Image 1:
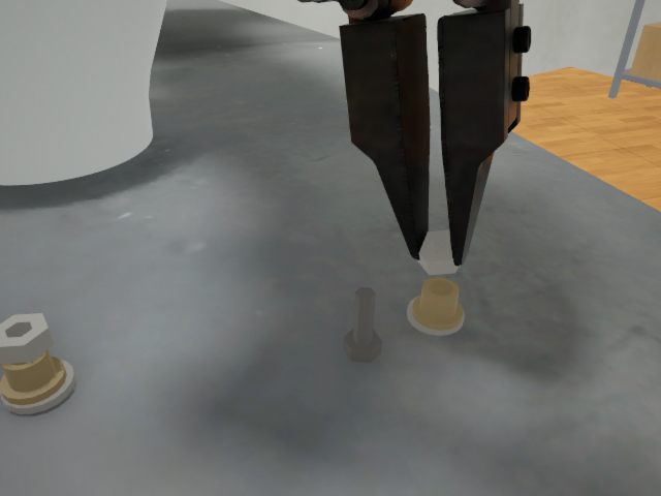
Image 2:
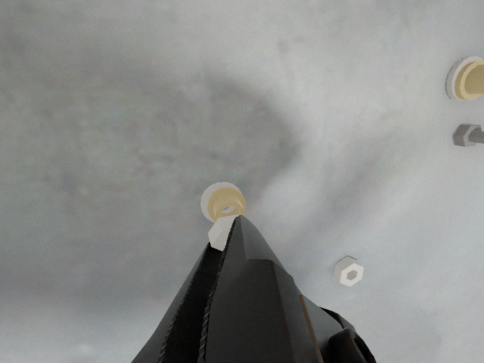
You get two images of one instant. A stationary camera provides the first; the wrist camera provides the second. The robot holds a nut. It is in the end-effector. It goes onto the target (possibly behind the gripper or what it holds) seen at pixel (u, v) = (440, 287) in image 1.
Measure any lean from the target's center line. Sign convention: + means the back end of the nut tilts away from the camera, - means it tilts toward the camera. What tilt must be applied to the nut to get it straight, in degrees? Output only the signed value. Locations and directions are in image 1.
+14
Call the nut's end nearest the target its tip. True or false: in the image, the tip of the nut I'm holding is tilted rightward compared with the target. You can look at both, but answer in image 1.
True
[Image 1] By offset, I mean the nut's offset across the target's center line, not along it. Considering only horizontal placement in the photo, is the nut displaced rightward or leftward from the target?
It's displaced leftward.
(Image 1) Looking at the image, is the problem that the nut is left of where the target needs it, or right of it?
It's left of it.
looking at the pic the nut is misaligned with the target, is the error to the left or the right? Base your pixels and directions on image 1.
to the left
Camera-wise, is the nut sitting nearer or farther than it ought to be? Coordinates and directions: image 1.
farther
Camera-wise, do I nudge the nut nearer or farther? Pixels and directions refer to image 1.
nearer
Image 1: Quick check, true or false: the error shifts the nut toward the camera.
False
